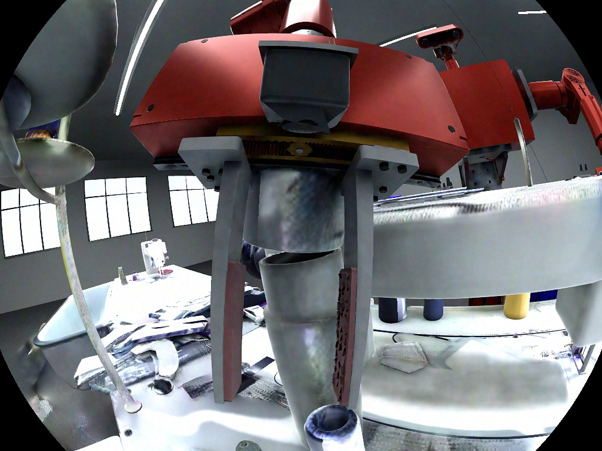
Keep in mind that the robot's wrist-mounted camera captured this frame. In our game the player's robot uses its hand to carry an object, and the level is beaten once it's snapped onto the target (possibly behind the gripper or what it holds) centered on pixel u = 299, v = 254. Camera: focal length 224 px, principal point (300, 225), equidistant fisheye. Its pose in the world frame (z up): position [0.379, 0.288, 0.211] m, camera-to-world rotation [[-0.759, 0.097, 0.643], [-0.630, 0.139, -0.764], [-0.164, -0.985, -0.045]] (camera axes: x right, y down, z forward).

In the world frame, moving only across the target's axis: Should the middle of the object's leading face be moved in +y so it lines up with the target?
No
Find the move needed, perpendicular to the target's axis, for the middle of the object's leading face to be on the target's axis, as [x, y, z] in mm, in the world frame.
[-1.4, -2.6, 0.0]
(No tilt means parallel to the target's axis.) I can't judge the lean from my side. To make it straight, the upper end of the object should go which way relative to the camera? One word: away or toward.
away
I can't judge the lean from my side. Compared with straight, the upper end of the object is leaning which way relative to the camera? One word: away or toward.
toward
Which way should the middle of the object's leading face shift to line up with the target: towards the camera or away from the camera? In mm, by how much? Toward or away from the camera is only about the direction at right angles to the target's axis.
Hard to tell from this view: somewhere between 8.0 mm towards and 8.0 mm away. A closer look or another angle would help.
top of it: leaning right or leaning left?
right
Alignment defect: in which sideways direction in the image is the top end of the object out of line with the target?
Right
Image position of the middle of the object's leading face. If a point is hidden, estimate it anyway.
(292, 239)
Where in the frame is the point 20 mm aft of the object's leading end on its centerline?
(294, 207)
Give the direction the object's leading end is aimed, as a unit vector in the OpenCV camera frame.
[-0.07, 0.99, 0.15]
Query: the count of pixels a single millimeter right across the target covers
1.6
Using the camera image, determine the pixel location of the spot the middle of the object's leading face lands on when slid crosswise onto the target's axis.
(296, 238)
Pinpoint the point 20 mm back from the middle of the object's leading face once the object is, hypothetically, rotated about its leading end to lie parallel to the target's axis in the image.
(287, 207)
